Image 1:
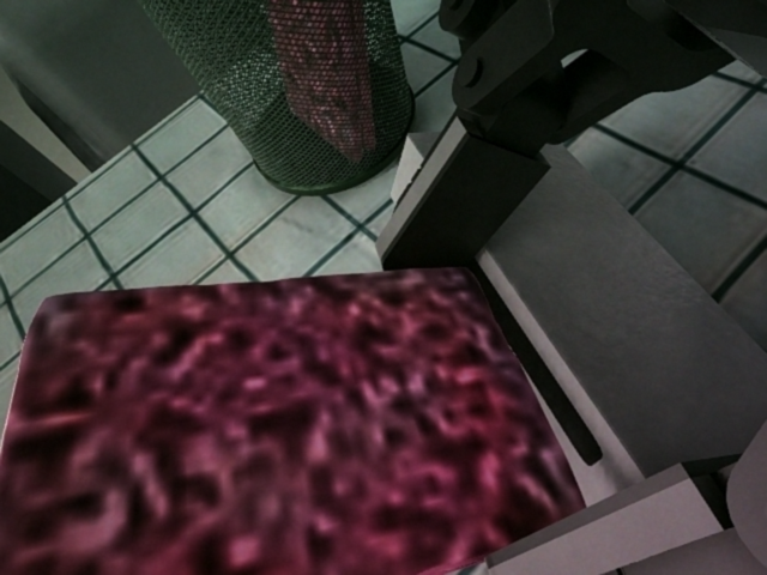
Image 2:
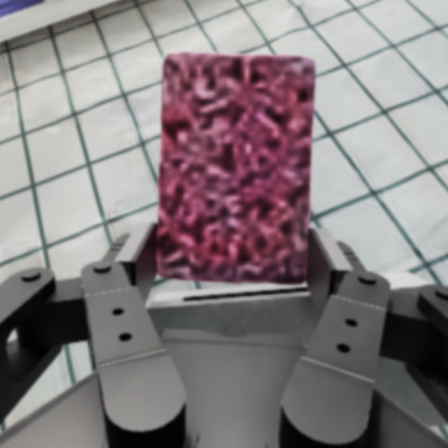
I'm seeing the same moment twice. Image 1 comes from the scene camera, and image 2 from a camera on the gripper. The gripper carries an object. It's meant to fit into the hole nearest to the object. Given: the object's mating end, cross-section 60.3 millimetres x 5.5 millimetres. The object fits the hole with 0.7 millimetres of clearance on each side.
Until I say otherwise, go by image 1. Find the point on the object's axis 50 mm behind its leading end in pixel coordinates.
(277, 414)
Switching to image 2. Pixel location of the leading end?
(231, 282)
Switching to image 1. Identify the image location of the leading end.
(521, 373)
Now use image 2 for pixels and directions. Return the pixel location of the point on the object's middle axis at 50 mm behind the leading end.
(234, 157)
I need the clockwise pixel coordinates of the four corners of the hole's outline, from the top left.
(183, 297), (333, 284), (338, 289), (181, 301)
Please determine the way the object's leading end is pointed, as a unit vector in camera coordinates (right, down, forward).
[-0.03, 1.00, 0.00]
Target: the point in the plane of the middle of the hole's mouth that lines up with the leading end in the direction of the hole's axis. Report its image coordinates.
(232, 296)
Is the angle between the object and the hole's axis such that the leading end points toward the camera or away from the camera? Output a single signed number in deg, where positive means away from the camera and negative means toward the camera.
-1.5
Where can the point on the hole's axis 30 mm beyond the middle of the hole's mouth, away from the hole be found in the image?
(250, 219)
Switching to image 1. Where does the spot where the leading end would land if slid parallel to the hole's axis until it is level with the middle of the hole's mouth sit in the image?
(542, 367)
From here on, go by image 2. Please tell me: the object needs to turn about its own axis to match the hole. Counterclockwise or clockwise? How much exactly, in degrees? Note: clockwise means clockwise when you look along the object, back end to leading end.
clockwise, 1.1°
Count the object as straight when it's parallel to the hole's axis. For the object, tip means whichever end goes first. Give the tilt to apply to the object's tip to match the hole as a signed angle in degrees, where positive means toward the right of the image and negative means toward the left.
+7.4°
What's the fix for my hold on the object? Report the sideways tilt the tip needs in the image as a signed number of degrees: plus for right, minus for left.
7.4°
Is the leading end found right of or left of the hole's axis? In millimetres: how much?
left, 10.2 mm
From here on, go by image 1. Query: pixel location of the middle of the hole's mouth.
(513, 333)
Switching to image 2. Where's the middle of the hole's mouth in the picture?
(257, 293)
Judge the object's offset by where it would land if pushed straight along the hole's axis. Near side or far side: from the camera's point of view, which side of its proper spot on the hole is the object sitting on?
Near side
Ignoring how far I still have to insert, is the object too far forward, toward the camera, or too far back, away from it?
It's too far forward.
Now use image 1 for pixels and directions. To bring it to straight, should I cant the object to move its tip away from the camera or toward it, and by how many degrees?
Tip away from the camera, 4.2°
